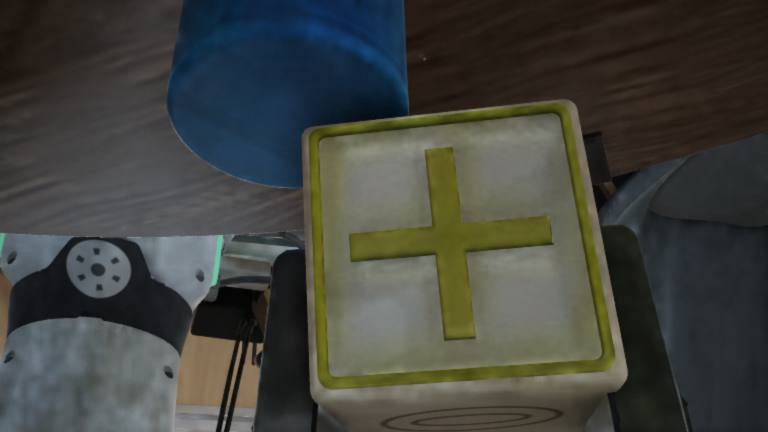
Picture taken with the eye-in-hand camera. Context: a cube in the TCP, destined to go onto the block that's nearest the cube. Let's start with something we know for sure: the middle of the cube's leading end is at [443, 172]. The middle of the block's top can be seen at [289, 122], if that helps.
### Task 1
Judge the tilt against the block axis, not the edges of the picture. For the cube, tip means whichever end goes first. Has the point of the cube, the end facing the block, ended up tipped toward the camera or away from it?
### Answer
Toward the camera
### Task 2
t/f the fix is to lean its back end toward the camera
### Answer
true
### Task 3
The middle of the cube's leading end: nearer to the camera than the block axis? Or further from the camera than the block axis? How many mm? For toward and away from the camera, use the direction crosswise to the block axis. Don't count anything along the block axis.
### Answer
3 mm further
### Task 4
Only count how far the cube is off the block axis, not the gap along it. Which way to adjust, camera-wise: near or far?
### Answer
Near.
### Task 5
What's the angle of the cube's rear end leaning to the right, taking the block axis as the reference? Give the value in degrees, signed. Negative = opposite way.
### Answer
+1
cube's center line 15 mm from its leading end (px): [451, 288]
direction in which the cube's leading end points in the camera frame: [-0.03, -0.91, 0.41]
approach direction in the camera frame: [-0.02, -0.83, 0.55]
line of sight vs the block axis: 50 deg
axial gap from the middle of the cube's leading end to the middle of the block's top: 5 mm
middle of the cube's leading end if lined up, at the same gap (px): [286, 156]
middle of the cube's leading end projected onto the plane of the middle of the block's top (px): [440, 138]
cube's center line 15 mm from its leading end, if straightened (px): [451, 279]
